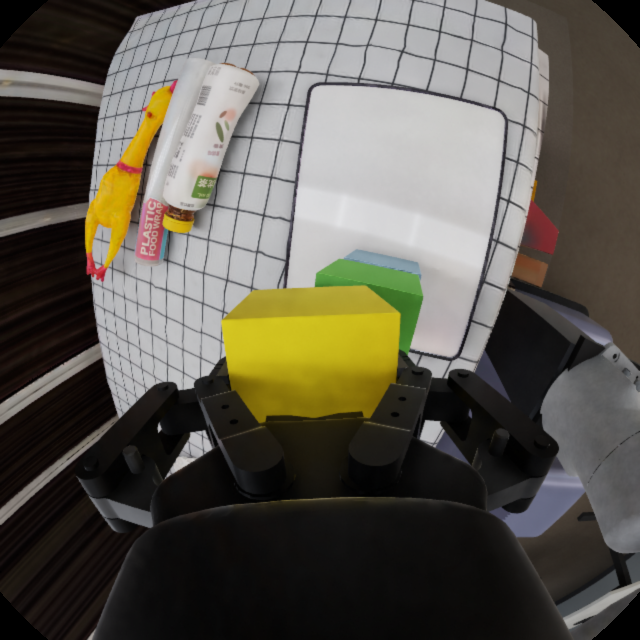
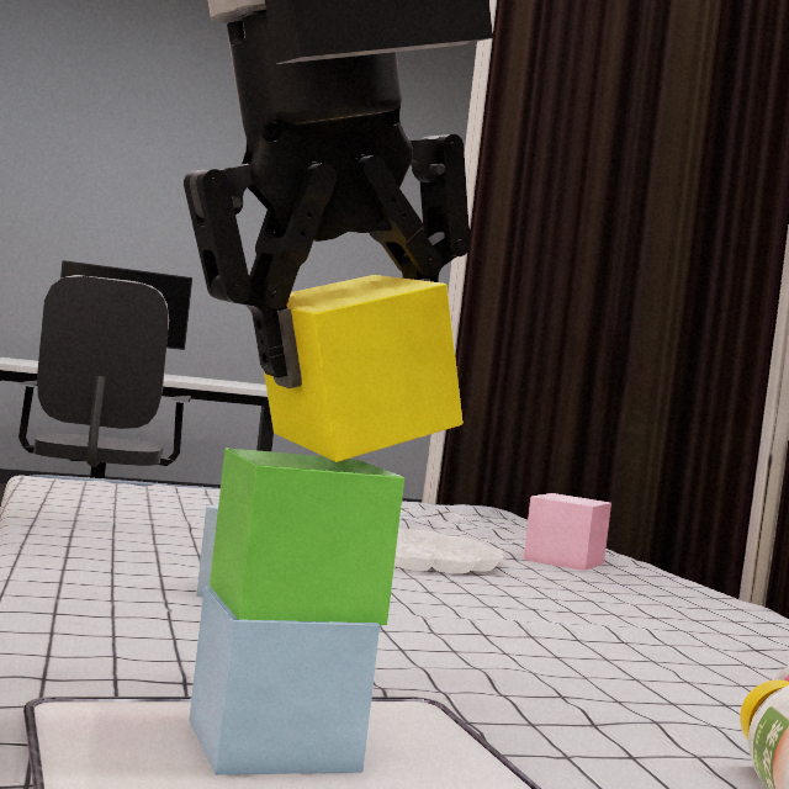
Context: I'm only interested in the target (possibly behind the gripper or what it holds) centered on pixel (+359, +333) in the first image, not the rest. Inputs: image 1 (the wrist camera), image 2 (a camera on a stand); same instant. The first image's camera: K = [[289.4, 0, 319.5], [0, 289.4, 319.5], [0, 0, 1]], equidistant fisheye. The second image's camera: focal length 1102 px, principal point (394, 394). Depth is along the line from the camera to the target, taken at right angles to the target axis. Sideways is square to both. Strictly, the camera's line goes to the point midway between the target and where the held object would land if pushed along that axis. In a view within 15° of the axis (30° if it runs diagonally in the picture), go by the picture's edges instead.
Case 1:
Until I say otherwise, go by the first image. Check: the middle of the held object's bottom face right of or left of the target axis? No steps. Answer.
Left

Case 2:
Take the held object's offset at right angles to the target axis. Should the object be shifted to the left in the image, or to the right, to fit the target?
It should be shifted to the right.

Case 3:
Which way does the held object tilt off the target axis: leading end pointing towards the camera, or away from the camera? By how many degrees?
Away, 13°

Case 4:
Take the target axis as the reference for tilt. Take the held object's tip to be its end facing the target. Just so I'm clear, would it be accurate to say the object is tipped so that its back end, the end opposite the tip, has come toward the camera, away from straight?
Yes

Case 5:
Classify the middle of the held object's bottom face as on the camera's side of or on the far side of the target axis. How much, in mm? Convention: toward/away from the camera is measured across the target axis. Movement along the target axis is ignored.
Far side, 13.9 mm

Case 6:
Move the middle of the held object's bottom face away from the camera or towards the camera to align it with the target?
Towards

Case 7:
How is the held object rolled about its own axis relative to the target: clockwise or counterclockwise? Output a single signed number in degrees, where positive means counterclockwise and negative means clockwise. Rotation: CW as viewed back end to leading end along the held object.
+10

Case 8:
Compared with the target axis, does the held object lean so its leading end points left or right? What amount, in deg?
Left, 14°

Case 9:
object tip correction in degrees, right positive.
14

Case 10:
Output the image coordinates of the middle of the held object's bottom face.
(311, 341)

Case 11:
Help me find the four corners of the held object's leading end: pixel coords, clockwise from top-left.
(252, 289), (366, 285), (364, 386), (263, 390)

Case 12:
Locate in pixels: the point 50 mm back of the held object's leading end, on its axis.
(313, 376)

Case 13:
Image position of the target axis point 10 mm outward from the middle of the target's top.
(357, 339)

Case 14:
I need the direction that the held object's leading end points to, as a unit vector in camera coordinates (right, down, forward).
[-0.04, -0.27, 0.96]

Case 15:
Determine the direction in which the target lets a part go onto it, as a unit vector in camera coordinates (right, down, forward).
[0.27, -0.33, 0.90]

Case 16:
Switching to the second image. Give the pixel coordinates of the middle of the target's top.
(311, 461)

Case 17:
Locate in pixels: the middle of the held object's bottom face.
(366, 429)

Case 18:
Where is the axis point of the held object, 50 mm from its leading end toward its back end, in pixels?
(352, 332)

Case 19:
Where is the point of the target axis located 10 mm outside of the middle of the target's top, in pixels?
(313, 440)

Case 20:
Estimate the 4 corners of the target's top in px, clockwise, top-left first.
(223, 447), (358, 458), (406, 476), (255, 465)

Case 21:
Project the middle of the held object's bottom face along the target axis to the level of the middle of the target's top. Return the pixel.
(362, 464)

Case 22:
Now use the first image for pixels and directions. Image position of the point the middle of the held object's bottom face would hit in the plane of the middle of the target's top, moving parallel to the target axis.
(319, 331)

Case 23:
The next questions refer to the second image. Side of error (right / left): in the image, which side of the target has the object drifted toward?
Right

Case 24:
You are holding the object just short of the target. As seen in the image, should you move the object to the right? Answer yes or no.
No

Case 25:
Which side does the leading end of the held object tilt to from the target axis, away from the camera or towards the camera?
Away

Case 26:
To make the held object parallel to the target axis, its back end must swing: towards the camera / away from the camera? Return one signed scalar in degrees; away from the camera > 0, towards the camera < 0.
+13
